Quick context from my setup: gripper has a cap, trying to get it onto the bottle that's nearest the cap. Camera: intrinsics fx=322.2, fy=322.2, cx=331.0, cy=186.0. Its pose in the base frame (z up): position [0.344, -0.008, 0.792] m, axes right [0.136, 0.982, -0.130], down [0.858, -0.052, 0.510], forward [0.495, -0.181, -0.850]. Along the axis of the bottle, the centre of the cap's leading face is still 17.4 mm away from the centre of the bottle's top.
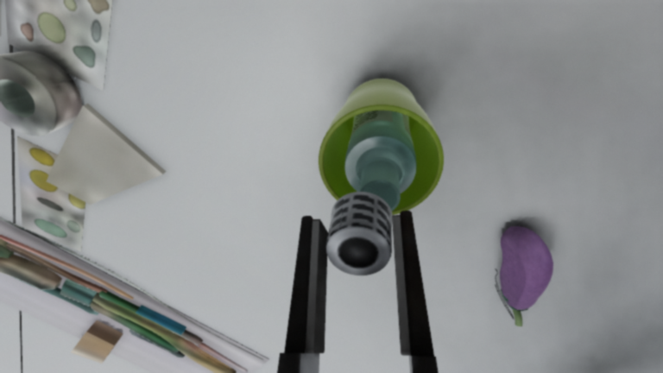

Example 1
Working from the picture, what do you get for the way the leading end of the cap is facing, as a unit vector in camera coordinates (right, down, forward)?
[0.14, -0.50, 0.85]
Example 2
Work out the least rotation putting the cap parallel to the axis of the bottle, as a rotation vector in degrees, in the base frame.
[0, 0, 0]
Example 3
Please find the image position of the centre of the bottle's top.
(379, 197)
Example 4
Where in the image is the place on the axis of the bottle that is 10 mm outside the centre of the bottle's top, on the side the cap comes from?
(379, 209)
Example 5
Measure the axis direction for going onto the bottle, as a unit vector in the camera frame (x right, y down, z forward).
[0.13, -0.51, 0.85]
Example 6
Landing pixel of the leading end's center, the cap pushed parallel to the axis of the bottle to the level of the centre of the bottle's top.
(363, 196)
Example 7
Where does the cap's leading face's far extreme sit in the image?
(360, 241)
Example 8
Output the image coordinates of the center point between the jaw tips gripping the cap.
(357, 224)
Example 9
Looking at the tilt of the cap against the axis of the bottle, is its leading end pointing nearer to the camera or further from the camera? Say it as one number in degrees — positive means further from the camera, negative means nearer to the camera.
0
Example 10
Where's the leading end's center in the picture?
(361, 217)
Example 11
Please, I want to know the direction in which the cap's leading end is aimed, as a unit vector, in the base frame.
[0.01, 0.01, -1.00]
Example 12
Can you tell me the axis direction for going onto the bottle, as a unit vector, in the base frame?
[0.00, 0.00, -1.00]
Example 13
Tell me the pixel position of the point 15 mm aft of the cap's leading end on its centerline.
(359, 239)
